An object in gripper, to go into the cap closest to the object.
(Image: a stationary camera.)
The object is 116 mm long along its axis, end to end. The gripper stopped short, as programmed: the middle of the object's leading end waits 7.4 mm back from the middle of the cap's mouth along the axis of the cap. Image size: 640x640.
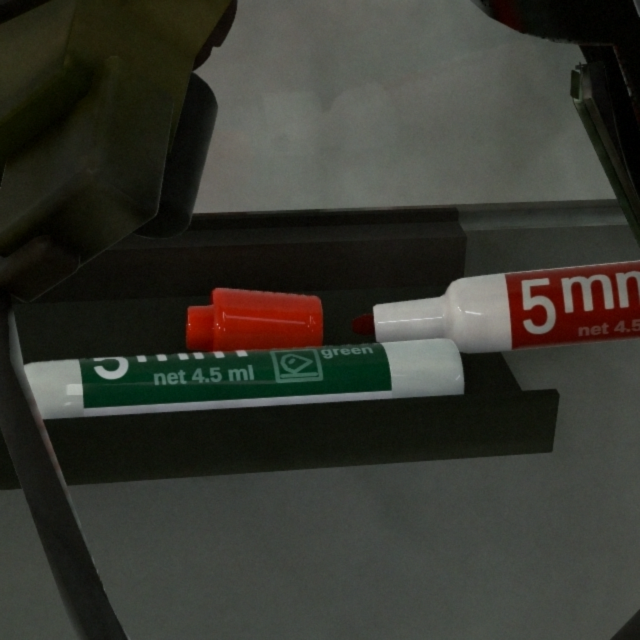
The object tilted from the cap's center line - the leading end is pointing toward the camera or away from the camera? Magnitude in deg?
away, 11 deg
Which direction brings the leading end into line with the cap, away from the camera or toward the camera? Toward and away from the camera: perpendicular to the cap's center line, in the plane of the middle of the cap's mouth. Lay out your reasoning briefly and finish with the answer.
Leading end at x=352, y=326, cap at x=318, y=330
Gap along the axis ≈ 7.4 mm
Pushed straight in, it lands at x=320, y=325
Its miss has a component of 1.6 px toward the camera
Scale that way ≈ 0.6 px/mm
Offset = 1.6 / 0.6 = 2.7 mm
So: away
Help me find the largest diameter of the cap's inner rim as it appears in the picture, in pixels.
59 px
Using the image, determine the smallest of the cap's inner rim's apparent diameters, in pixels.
8 px
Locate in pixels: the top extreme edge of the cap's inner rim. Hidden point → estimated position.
x=318, y=300
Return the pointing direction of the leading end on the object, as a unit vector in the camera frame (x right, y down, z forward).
[-0.99, 0.09, 0.05]
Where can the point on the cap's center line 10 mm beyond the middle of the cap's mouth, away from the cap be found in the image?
x=361, y=330
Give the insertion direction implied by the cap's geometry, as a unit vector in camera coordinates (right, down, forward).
[-0.99, -0.02, -0.14]
